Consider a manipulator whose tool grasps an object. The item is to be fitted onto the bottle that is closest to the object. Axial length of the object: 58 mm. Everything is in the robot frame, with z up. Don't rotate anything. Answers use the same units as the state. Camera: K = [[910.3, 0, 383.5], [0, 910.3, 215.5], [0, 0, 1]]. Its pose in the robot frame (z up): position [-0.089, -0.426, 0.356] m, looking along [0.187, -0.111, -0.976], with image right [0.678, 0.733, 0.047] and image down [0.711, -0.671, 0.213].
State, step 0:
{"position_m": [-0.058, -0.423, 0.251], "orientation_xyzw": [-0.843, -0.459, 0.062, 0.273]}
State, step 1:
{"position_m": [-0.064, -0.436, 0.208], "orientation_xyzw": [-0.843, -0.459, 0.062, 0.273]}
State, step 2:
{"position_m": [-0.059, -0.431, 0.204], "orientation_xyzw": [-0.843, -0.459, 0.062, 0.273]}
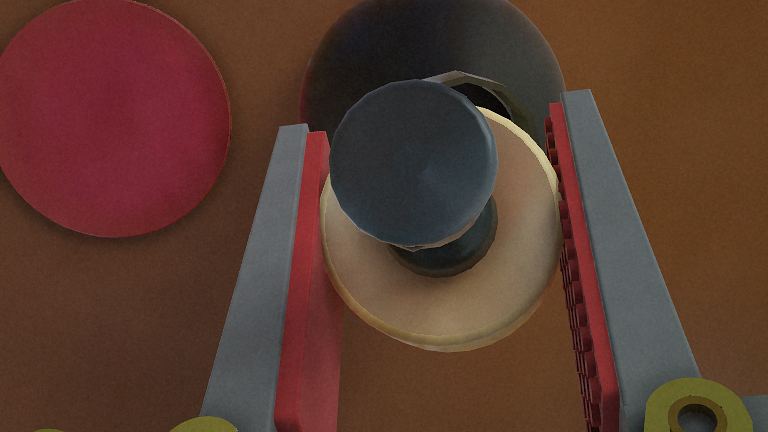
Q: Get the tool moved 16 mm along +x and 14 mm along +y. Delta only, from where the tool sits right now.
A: [0.016, 0.014, 0.000]
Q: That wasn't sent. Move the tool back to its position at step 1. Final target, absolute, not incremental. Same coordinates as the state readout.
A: [-0.064, -0.436, 0.208]
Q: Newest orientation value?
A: [-0.843, -0.459, 0.062, 0.273]
